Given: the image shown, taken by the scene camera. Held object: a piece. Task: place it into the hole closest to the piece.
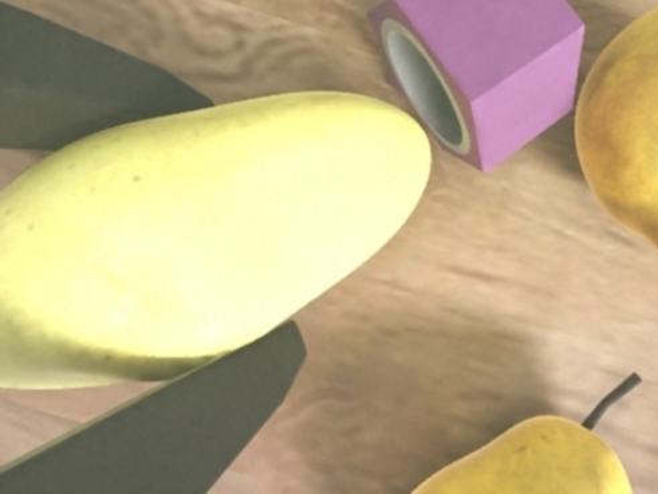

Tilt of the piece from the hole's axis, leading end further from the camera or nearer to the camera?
nearer

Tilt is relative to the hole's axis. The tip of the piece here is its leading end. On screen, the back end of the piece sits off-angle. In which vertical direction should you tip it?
Down

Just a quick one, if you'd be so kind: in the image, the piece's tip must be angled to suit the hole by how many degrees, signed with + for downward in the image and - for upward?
-12°

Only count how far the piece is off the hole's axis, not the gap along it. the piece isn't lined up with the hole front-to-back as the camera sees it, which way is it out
forward, toward the camera

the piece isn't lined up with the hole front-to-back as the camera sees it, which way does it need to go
back, away from the camera

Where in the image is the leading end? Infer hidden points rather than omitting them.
[426, 138]

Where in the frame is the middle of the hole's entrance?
[423, 91]

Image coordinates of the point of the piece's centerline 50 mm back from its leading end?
[247, 211]

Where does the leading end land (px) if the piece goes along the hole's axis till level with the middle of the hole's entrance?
[450, 122]

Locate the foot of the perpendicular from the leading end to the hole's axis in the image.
[400, 106]
